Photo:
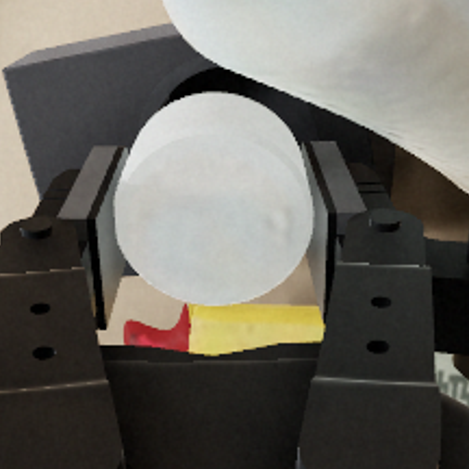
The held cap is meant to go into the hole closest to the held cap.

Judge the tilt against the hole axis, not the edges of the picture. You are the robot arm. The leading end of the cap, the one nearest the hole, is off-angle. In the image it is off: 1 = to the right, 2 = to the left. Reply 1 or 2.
2

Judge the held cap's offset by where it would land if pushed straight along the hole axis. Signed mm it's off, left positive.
1.9 mm

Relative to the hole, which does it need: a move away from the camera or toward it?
toward
